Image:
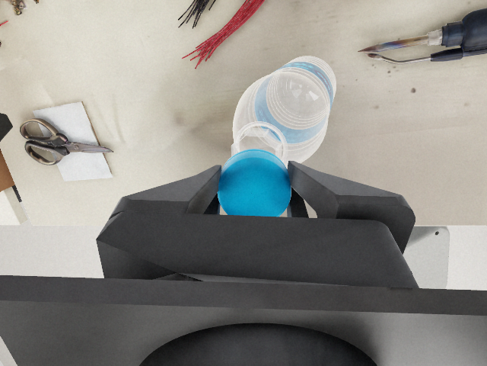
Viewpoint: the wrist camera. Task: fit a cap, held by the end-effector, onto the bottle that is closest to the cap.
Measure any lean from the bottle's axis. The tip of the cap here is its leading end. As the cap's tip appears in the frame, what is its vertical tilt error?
Tip tilted down

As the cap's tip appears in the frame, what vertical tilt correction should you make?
Tip tilted up

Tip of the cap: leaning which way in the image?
Left

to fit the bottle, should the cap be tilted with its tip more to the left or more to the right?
right

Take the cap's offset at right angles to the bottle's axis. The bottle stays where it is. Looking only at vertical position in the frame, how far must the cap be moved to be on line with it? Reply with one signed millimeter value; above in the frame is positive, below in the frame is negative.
+3.6 mm

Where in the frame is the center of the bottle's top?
[254, 157]

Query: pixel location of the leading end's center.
[254, 182]

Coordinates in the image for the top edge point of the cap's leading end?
[254, 148]

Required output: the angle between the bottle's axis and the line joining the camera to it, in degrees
26 degrees

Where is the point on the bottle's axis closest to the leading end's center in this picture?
[242, 173]

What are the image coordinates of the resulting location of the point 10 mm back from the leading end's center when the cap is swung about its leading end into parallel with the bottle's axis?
[248, 191]

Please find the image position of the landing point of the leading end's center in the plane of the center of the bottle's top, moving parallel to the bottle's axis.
[265, 164]
